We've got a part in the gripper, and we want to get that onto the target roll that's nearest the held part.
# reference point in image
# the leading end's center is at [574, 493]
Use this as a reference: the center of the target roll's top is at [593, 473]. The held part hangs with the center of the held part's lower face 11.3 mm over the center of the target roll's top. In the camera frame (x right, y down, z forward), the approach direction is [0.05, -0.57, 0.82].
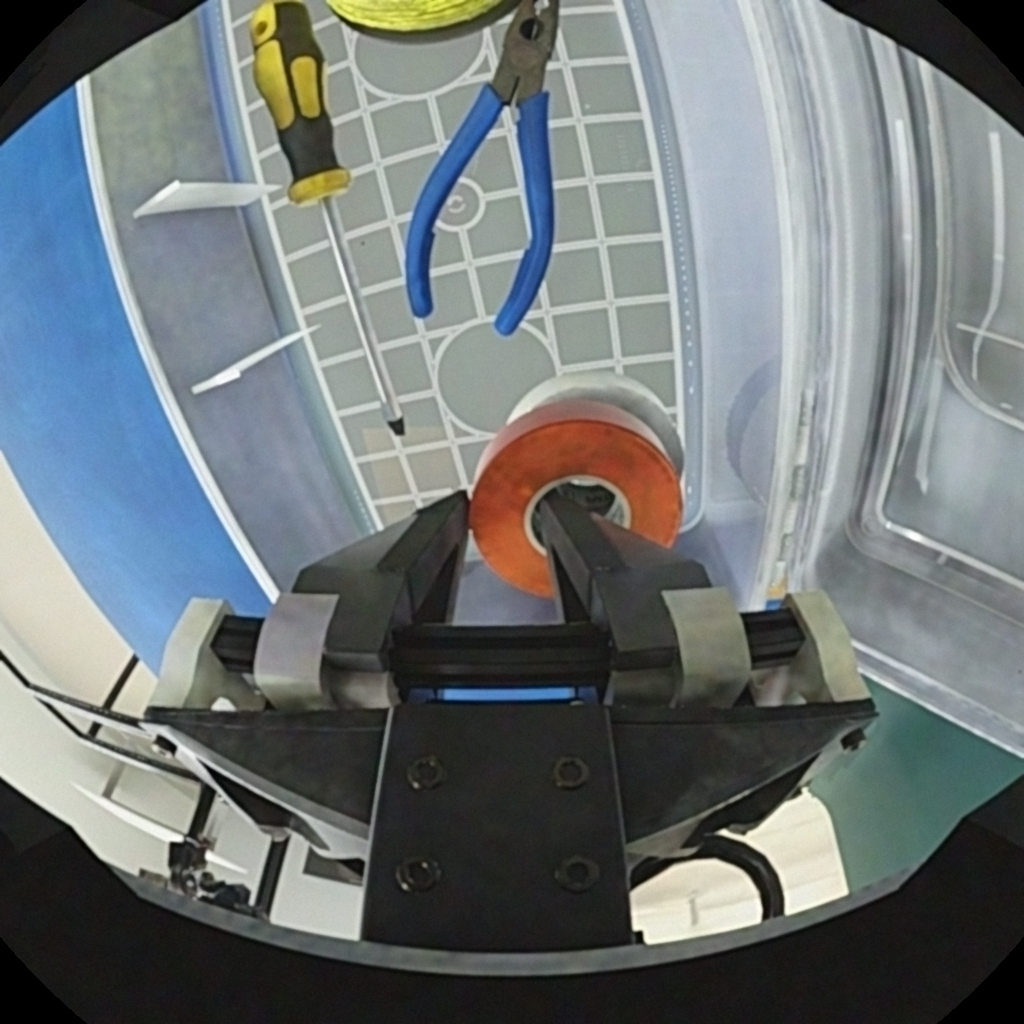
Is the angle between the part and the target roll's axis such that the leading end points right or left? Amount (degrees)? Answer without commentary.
Left, 1°
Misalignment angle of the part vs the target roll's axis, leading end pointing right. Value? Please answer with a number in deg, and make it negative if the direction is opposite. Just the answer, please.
-1
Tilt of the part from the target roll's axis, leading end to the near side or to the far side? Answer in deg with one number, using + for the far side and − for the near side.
+1
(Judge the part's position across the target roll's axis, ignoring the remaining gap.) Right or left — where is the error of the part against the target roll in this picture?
Left
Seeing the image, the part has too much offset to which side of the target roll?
The left
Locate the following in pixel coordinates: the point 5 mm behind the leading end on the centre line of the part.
[575, 500]
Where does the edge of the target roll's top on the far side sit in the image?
[603, 546]
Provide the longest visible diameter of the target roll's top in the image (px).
188 px
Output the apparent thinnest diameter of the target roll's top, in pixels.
161 px
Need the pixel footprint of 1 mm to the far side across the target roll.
2.2
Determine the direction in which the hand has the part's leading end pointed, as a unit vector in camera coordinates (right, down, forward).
[0.04, -0.56, 0.83]
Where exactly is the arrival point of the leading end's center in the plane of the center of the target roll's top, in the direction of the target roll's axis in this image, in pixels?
[572, 477]
